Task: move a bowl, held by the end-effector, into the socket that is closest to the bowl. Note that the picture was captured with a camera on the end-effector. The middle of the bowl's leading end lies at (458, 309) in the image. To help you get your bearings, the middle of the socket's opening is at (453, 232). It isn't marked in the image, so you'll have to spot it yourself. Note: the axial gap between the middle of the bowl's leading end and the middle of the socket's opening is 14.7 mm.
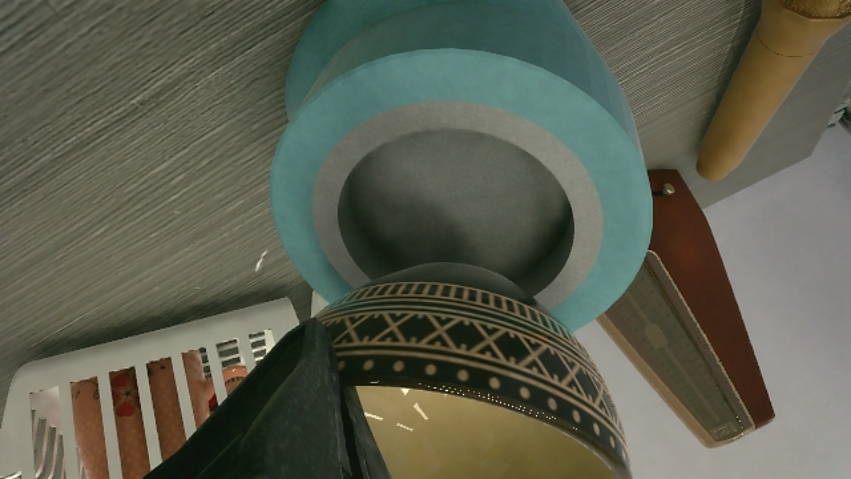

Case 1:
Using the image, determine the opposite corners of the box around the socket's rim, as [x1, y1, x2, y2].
[337, 129, 574, 314]

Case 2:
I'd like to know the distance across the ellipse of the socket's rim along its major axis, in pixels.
238

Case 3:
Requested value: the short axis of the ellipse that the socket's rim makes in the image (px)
183

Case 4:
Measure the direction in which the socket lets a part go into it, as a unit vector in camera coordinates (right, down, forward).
[0.15, -0.64, 0.75]

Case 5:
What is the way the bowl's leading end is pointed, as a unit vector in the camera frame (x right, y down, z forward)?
[0.17, -0.74, 0.65]

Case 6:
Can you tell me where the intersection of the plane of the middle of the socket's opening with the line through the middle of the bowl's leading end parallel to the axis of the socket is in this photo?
(462, 280)

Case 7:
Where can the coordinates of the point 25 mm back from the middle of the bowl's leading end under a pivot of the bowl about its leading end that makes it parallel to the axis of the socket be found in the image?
(450, 365)

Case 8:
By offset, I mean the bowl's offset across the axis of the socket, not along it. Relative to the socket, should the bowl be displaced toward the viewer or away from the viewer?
Toward the viewer

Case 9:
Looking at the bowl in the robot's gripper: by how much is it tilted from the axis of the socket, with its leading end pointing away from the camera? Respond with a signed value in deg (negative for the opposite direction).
-8

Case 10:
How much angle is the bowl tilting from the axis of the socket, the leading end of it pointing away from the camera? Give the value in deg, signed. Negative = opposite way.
-8

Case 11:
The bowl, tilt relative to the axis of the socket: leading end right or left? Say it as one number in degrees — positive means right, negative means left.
+1

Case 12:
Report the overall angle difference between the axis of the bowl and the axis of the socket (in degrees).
8

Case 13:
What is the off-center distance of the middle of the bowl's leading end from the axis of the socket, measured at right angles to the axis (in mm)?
23.4
